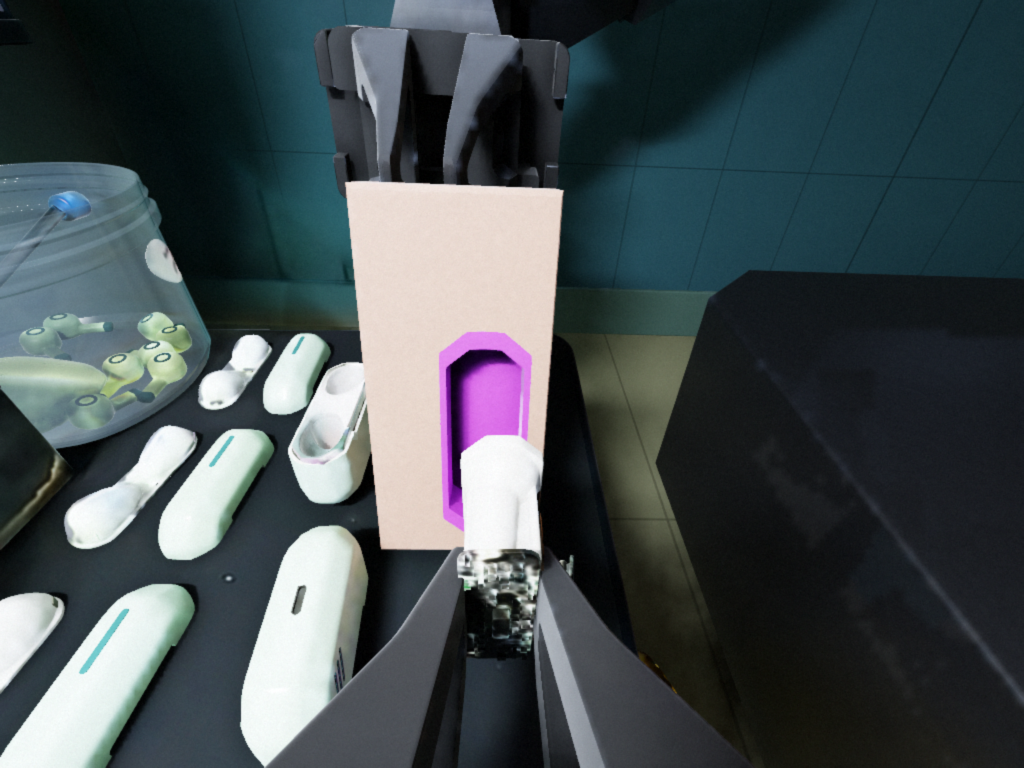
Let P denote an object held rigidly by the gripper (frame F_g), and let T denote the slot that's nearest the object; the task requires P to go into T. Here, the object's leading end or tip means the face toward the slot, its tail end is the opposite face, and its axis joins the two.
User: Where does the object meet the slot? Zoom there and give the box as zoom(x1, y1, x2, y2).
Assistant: zoom(190, 250, 680, 740)
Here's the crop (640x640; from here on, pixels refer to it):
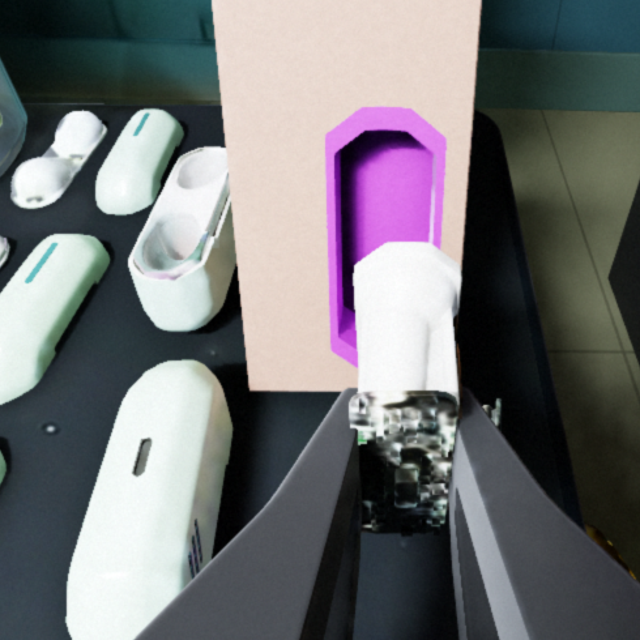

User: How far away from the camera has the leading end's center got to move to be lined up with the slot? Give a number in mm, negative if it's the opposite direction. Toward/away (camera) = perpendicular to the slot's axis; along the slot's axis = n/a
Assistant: -0.4

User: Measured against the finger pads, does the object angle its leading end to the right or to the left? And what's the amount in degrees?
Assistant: 0°

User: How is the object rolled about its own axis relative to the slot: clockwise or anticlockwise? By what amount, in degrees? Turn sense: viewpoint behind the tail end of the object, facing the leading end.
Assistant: anticlockwise, 1°

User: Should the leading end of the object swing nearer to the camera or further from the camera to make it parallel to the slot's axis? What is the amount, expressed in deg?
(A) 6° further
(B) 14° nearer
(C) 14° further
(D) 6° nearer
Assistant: C
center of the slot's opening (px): (384, 252)
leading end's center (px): (406, 348)
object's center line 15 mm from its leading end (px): (406, 424)
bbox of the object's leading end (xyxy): [355, 240, 460, 428]
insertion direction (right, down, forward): [-0.03, -0.41, 0.91]
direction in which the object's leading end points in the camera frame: [-0.02, -0.62, 0.78]
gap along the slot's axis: 33.2 mm
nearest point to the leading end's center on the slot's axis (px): (379, 346)
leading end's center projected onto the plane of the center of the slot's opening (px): (405, 254)
